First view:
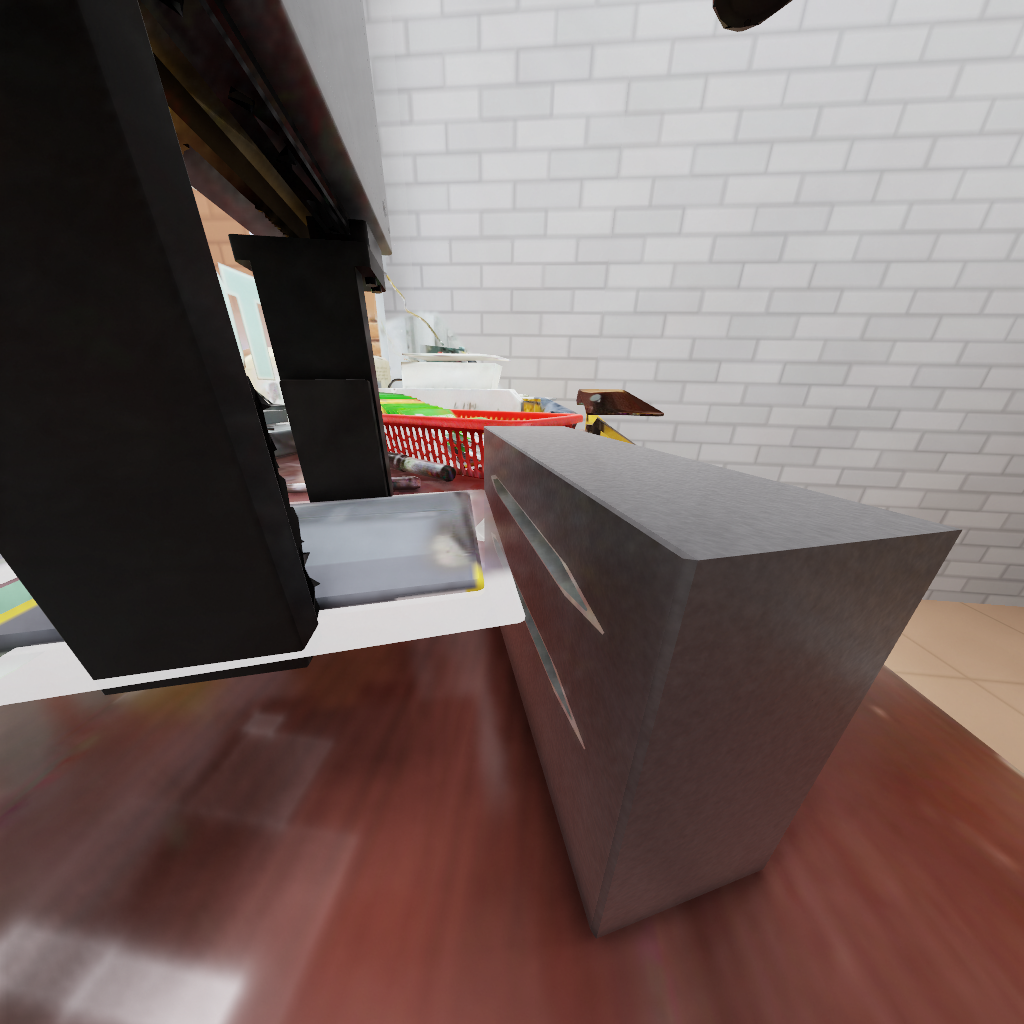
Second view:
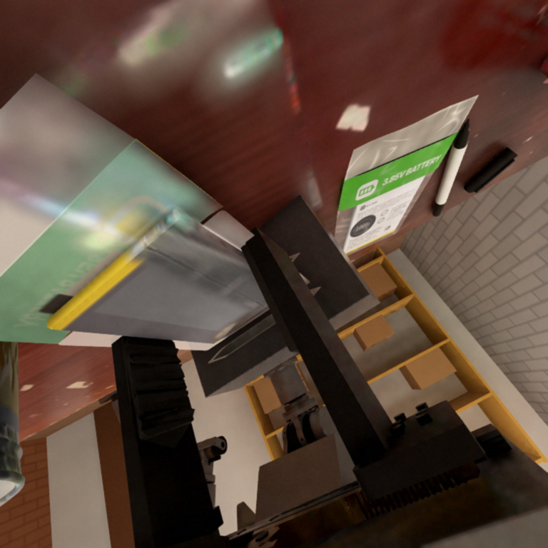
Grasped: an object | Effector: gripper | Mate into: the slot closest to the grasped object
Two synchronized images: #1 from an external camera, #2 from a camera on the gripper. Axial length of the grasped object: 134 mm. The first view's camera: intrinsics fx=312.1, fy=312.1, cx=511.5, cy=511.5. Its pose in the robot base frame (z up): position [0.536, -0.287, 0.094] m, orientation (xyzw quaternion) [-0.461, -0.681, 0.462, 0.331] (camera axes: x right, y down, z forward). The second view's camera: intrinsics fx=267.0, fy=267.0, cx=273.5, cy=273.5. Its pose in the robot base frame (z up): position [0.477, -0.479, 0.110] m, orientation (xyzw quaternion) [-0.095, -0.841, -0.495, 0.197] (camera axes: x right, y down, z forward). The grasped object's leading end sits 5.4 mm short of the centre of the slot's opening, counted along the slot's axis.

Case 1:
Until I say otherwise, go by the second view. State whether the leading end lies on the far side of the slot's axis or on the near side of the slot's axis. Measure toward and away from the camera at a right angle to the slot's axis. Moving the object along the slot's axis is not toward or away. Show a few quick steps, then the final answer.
The second view: leading end at (256, 318), slot at (259, 327)
The first view: leading end at (498, 527), slot at (520, 517)
Let g be the gap along the axis, d the offset away from the second view's camera, and s the offset downward in the second view
s ≈ -5.9 mm
In the second view it looks 2.2 mm out along the axis: 0.53 g + 0.85 d + 0.03 s = 2.2
In the first view it looks 6.6 mm out along the axis: 0.97 g - 0.14 d - 0.22 s = 6.6
Solving: g = 5.4 mm, d = -0.6 mm
Answer: Near side
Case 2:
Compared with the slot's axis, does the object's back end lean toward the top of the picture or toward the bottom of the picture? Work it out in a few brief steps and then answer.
Leading end at (256, 318)
50 mm back along its center line: (200, 302)
If it were straight, that would be at (198, 311)
The difference has a component of 9.0 px toward the top of the picture
At about 2.18 px/mm, that's 9.0 / 2.18 = 4.1 mm
Its back end leans asin(4.1 / 50) = 5° that way, so its leading end points toward the bottom of the picture
Answer: Up
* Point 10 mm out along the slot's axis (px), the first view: (485, 519)
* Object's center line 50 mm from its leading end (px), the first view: (318, 548)
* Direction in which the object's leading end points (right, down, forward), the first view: [0.98, -0.11, 0.16]
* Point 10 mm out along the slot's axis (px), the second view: (251, 327)
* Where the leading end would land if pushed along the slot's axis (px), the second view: (261, 318)
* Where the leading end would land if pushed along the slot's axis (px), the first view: (516, 526)
